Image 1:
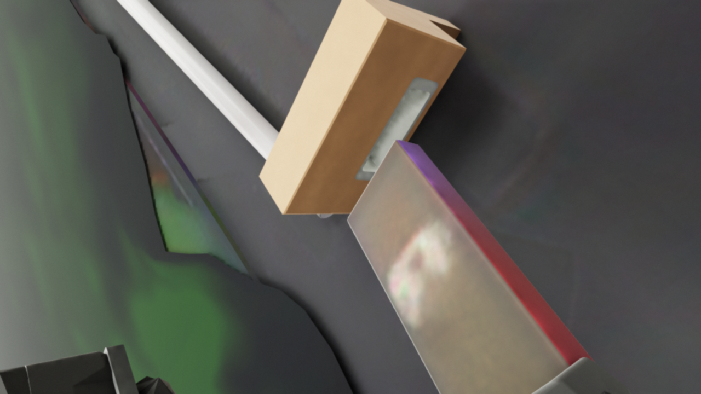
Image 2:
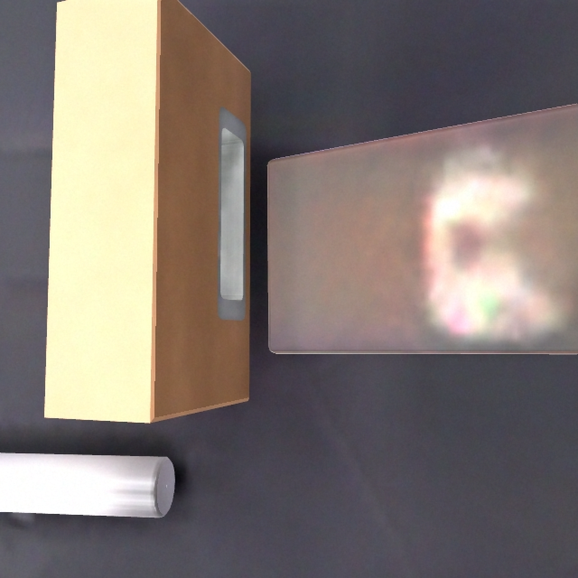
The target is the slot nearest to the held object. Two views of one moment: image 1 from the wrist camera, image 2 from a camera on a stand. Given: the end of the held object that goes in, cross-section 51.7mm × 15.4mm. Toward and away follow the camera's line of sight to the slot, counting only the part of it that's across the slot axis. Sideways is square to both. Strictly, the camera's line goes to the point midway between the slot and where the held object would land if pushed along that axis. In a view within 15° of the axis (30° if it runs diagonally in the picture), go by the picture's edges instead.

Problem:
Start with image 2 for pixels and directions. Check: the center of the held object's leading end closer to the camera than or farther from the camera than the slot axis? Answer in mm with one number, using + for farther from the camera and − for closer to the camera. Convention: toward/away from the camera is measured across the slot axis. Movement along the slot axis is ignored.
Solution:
-19
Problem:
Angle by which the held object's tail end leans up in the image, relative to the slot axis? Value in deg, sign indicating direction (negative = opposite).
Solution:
2.1
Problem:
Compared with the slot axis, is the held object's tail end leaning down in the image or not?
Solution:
no
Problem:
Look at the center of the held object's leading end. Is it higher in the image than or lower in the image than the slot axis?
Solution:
lower
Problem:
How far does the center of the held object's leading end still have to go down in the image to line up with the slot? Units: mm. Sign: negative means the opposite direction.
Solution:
-13
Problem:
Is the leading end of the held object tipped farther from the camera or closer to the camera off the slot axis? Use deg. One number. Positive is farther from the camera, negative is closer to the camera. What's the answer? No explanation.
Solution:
10.2
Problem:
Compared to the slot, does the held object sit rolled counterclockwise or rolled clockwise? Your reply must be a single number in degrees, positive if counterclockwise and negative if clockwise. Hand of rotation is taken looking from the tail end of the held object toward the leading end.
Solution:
-0.1
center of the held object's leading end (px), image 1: [380, 182]
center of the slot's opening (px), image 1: [395, 133]
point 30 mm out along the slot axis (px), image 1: [429, 168]
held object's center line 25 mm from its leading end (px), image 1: [402, 216]
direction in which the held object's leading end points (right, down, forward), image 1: [-0.36, -0.64, 0.68]
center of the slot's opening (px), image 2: [232, 216]
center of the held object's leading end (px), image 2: [279, 257]
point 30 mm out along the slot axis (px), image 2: [325, 209]
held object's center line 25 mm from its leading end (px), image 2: [364, 250]
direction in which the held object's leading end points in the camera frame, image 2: [-0.86, 0.05, 0.51]
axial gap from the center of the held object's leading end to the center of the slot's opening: 22 mm
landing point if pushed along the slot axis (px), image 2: [207, 261]
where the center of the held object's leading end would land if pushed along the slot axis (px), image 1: [358, 155]
